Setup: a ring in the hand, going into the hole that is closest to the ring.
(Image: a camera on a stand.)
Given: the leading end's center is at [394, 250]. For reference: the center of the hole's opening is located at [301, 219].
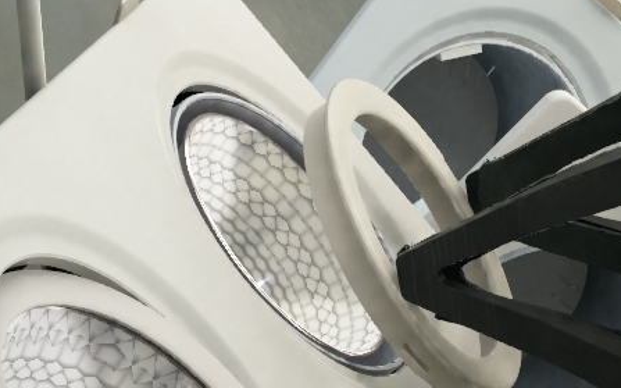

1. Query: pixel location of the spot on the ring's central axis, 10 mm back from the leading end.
[428, 232]
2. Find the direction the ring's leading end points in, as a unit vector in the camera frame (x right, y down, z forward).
[-0.81, 0.46, 0.37]
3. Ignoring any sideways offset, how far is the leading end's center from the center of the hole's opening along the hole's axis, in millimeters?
13 mm
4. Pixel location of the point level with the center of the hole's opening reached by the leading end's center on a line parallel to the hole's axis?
[356, 279]
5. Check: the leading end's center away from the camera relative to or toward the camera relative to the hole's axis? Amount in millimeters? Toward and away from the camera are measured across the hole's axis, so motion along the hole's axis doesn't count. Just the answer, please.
away, 5 mm
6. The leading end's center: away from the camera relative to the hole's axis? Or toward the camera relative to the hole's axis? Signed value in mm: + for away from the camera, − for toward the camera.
5
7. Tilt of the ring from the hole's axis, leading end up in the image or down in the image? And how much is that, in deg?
up, 8°
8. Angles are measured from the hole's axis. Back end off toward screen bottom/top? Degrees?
Toward screen bottom, 8°
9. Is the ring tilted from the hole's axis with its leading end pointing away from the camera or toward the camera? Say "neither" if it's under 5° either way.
neither
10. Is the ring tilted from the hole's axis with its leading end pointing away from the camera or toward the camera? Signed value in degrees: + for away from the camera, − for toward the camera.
-1
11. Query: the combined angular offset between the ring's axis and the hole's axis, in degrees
9°
